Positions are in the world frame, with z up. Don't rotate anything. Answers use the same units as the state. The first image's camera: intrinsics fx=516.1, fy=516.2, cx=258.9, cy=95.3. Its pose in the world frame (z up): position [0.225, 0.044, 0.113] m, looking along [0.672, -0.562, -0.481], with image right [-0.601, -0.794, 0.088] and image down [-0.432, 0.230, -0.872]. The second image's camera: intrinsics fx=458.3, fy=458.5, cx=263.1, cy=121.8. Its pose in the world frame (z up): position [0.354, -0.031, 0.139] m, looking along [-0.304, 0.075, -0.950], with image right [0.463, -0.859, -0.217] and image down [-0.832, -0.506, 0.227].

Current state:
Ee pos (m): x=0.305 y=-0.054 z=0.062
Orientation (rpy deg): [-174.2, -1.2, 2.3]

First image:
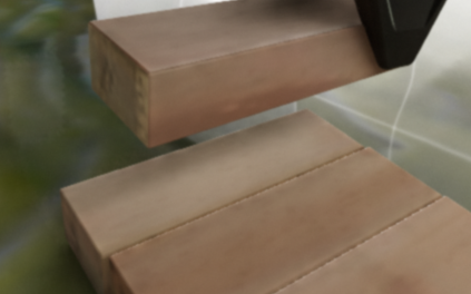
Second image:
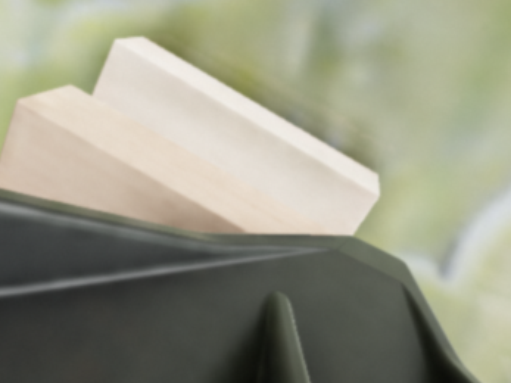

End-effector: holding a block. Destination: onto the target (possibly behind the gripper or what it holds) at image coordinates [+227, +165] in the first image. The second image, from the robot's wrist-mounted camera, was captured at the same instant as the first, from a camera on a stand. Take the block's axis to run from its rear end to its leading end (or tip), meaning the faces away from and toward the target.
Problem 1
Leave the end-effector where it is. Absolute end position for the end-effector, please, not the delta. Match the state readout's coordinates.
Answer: x=0.305 y=-0.054 z=0.062
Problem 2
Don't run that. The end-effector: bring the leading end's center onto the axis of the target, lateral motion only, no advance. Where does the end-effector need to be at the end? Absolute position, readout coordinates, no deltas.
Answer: x=0.308 y=-0.046 z=0.062
